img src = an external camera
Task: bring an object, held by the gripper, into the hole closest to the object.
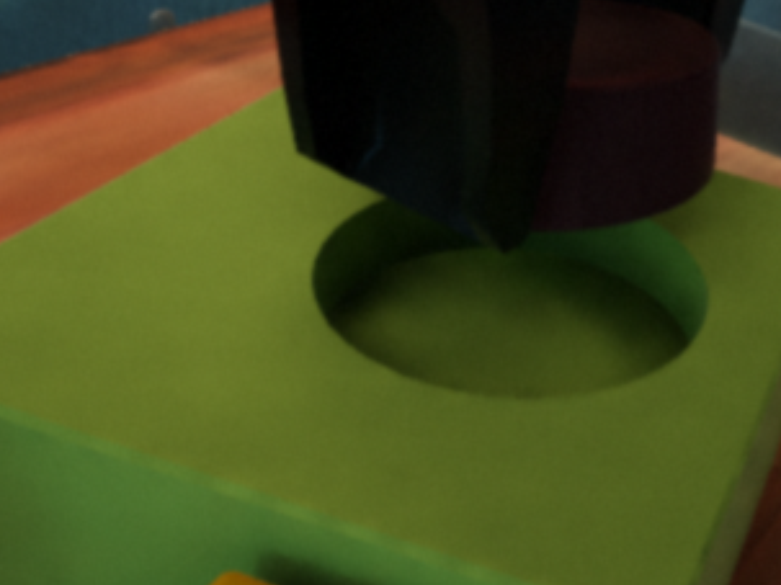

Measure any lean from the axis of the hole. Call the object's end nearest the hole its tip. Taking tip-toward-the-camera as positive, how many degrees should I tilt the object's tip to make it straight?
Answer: -5.6 degrees

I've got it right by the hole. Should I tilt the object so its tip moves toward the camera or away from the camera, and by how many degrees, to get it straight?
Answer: Tip away from the camera, 5.6°

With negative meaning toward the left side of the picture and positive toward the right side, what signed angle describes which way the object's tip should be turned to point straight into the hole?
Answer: -6.4°

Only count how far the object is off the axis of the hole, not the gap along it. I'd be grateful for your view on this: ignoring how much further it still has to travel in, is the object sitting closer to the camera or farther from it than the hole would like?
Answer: farther

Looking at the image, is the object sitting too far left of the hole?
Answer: No

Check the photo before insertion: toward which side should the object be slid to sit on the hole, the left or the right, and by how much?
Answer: The left, 2 mm

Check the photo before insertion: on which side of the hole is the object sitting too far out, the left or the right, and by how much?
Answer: The right, 2 mm
